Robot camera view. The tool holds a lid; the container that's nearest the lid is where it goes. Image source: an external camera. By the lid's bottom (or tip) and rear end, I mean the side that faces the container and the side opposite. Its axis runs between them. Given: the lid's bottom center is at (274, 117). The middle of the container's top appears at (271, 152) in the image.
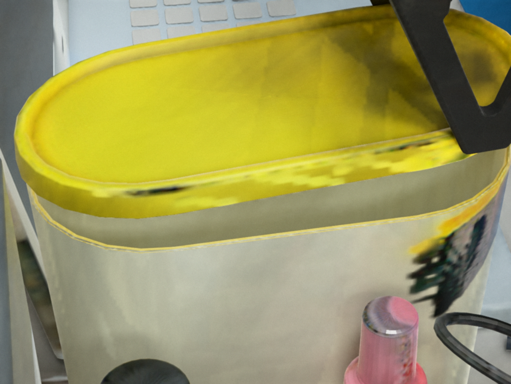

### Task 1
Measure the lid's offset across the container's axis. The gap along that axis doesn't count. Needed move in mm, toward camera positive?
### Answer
-0.9 mm
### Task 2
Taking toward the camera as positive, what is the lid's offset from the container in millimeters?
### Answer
0.9 mm
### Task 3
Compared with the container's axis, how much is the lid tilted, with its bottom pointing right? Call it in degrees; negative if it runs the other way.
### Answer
+4
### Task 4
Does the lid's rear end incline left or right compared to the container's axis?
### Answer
left
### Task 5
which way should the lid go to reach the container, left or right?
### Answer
left
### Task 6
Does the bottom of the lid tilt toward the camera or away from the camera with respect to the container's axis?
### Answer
toward
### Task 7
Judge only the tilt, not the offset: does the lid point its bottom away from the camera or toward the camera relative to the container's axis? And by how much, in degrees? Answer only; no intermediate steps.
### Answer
toward, 4 degrees
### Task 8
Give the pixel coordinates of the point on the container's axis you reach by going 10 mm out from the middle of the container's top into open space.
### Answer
(271, 128)
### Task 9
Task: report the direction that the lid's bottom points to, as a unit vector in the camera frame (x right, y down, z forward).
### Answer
[0.08, 0.81, 0.59]
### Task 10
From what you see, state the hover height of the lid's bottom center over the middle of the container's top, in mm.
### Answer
15.2 mm
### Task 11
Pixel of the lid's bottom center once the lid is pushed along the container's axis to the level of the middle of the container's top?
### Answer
(274, 154)
